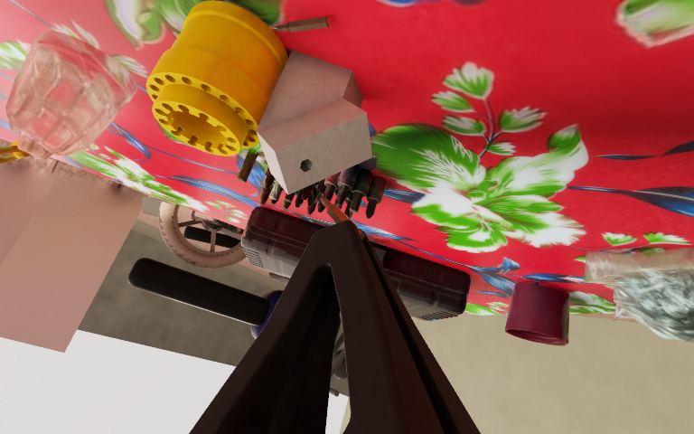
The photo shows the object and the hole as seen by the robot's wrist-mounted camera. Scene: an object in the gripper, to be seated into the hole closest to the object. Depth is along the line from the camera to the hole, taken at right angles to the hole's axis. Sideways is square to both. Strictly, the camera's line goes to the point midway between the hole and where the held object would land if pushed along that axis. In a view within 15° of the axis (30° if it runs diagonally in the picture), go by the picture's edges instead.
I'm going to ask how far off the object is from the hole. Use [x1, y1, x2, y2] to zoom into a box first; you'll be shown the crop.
[240, 120, 350, 230]
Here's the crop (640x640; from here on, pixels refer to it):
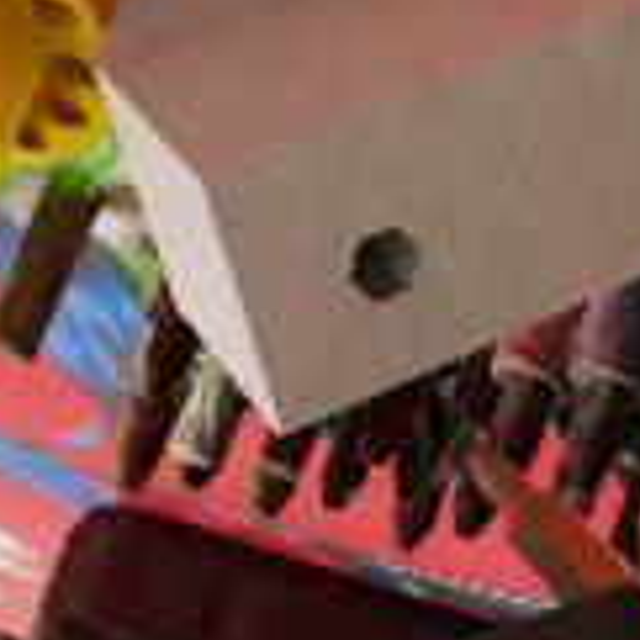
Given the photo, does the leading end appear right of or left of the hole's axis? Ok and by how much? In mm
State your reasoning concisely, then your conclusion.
Leading end at (474, 453), hole at (385, 265)
Gap along the axis ≈ 23.6 mm
Pushed straight in, it lands at (326, 291)
Its miss has a component of 60.9 px left
Scale that way ≈ 14.47 px/mm
Offset = 60.9 / 14.47 = 4.2 mm
Final answer: left, 4.2 mm
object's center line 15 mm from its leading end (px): (589, 577)
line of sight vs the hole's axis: 34°
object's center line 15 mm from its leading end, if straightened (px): (590, 578)
